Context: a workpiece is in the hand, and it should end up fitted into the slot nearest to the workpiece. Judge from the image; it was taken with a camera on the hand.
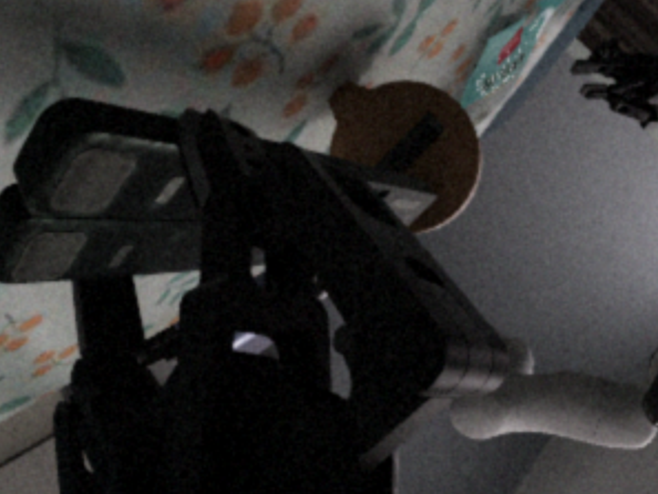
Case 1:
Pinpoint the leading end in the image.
(401, 218)
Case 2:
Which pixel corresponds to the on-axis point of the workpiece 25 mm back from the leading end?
(387, 217)
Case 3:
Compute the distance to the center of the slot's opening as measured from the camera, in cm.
36.8 cm
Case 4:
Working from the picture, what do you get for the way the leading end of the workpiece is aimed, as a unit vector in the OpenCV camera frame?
[0.56, 0.01, 0.83]
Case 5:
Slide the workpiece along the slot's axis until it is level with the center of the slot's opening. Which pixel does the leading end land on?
(402, 218)
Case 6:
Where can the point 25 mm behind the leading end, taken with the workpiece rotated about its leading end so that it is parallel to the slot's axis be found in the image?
(393, 218)
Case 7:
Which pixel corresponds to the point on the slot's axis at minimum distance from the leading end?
(400, 155)
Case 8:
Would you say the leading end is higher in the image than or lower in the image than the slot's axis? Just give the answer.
lower
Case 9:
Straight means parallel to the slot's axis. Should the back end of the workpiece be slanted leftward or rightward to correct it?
It should be slanted rightward.
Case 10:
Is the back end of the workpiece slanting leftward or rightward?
It slants leftward.
